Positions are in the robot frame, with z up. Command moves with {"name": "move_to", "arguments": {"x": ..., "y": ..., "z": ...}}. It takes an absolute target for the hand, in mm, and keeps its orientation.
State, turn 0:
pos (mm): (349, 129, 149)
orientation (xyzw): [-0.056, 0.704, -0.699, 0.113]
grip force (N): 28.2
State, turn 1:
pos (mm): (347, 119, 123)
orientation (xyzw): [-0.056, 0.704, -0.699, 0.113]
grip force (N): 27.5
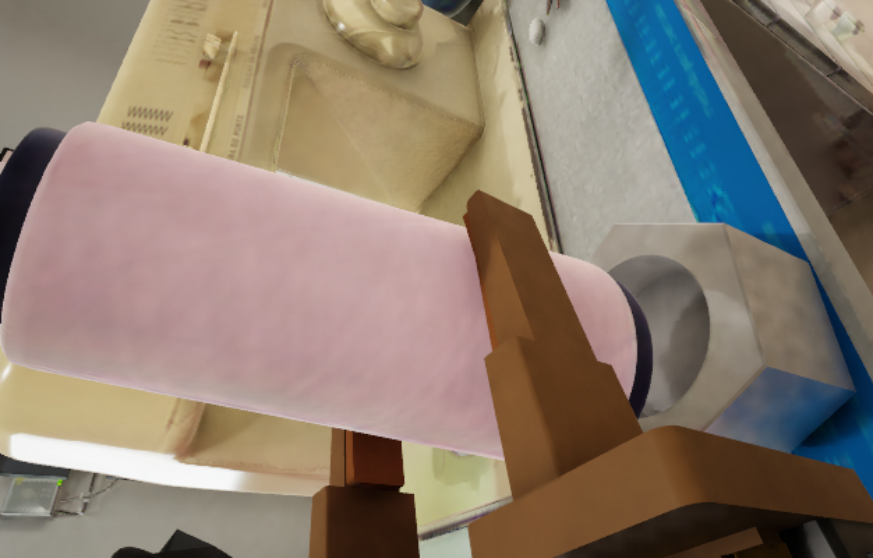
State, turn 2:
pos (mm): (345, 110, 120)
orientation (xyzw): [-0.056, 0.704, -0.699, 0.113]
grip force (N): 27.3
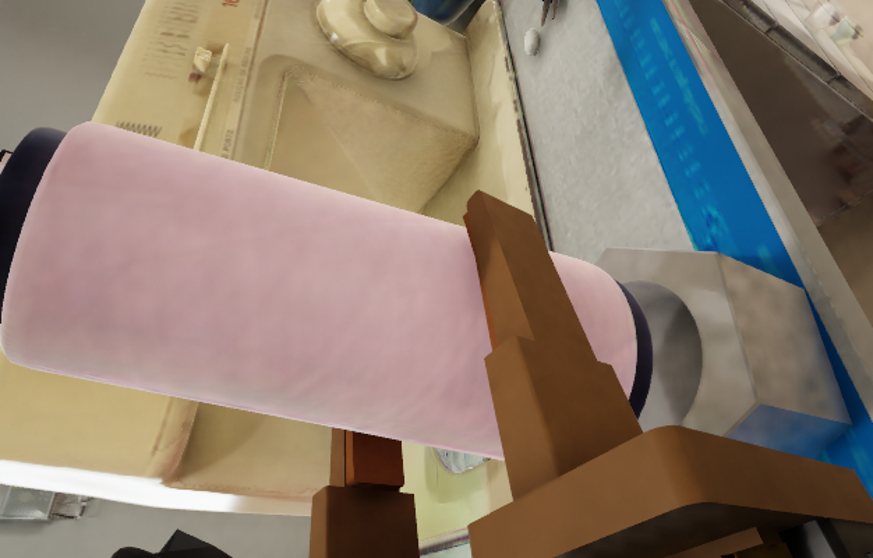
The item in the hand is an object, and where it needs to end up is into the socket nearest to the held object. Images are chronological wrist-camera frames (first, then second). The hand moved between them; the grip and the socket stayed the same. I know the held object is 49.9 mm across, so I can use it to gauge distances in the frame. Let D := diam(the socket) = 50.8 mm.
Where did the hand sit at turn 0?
(349, 129, 149)
